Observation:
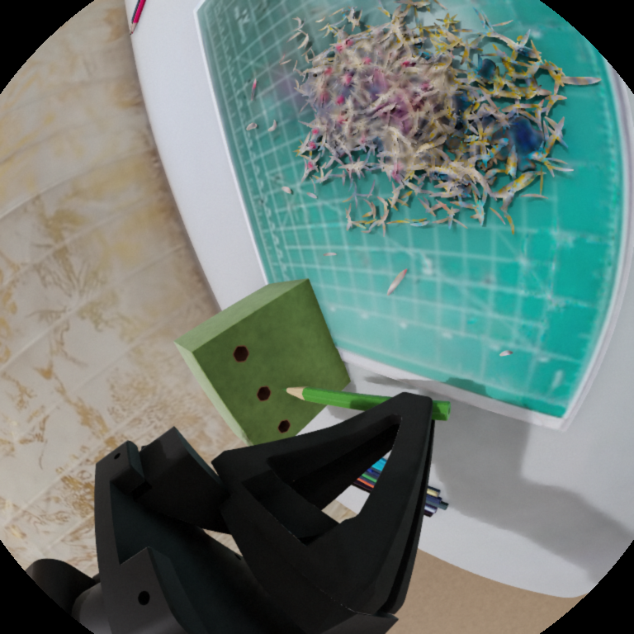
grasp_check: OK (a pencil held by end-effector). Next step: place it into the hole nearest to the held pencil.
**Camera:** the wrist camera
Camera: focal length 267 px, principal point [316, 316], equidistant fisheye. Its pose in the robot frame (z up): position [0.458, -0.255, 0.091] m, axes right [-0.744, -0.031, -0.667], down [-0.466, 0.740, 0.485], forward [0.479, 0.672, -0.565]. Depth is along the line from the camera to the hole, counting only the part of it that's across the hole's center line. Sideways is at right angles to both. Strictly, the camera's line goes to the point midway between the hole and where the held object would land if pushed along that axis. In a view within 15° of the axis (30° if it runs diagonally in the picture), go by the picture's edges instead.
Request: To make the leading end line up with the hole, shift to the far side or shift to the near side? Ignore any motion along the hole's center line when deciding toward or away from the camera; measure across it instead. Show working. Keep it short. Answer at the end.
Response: Leading end at [282, 388], hole at [263, 393]
Gap along the axis ≈ 8.1 mm
Pushed straight in, it lands at [274, 385]
Its miss has a component of 6.6 px to the far side
Scale that way ≈ 1.35 px/mm
Offset = 6.6 / 1.35 = 4.9 mm
Answer: Near side
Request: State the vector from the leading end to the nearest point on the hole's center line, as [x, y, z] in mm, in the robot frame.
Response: [0.3, -0.5, 8.8]
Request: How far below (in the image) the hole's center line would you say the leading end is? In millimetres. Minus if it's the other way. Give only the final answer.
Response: -7.3
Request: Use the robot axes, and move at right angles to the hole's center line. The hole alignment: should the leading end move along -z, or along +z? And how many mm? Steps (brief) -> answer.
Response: Move toward the bottom of the picture ≈ 7.3 mm, along [-0.26, 0.44, 0.86]
Move to the far side ≈ -4.9 mm, along [-0.44, 0.74, -0.51]
z: 7.3 × 0.86 + -4.9 × -0.51 = 8.8 mm
Answer: 8.8 mm +z
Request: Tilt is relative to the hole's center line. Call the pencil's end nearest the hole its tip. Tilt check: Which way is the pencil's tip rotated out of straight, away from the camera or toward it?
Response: The tip is rotated 4° toward the camera.
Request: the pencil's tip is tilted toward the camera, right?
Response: yes
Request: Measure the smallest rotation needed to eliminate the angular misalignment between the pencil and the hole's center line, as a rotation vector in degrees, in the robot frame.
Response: [-5, 8, -1]
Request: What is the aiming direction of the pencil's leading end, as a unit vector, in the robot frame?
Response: [0.84, 0.51, 0.16]
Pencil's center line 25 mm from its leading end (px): [313, 394]
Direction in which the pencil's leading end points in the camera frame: [-0.75, 0.06, 0.65]
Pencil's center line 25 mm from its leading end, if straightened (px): [309, 400]
